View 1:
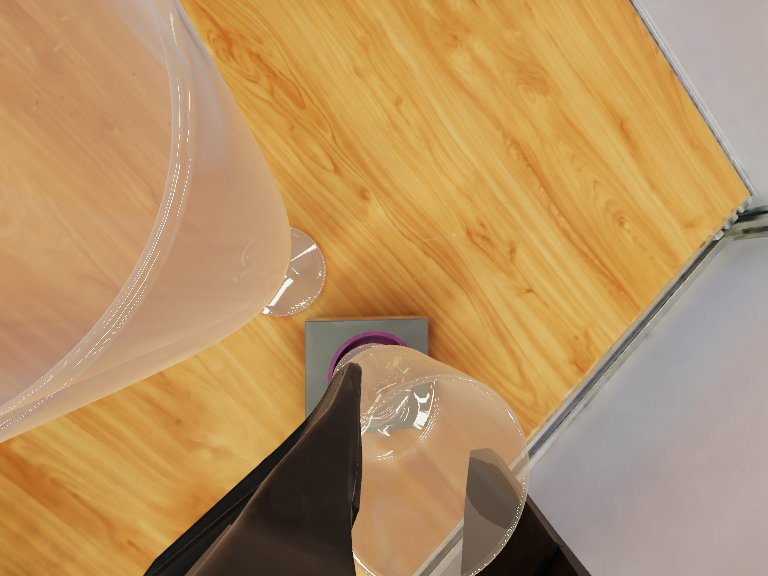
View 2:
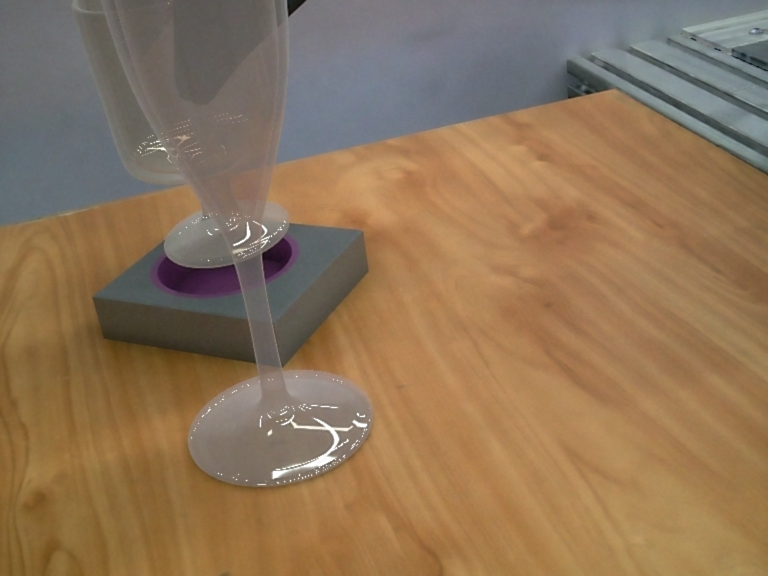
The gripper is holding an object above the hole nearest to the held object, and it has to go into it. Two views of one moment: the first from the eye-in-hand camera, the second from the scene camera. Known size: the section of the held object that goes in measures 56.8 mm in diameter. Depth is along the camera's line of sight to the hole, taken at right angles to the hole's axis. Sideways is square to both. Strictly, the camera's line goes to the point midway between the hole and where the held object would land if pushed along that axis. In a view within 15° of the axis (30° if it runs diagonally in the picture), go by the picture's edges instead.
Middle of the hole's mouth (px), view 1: (374, 376)
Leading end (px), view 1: (371, 383)
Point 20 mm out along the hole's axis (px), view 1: (378, 385)
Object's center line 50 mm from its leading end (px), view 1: (389, 409)
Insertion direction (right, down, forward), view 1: [-0.19, 0.00, 0.98]
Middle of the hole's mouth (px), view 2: (224, 260)
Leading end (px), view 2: (228, 237)
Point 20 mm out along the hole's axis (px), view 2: (216, 220)
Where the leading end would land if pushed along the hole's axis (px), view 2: (232, 259)
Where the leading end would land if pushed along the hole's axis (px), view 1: (369, 378)
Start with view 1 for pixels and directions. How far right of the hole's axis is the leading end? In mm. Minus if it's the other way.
-4
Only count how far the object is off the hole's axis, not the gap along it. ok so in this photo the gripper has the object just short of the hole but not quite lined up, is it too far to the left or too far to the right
too far to the left
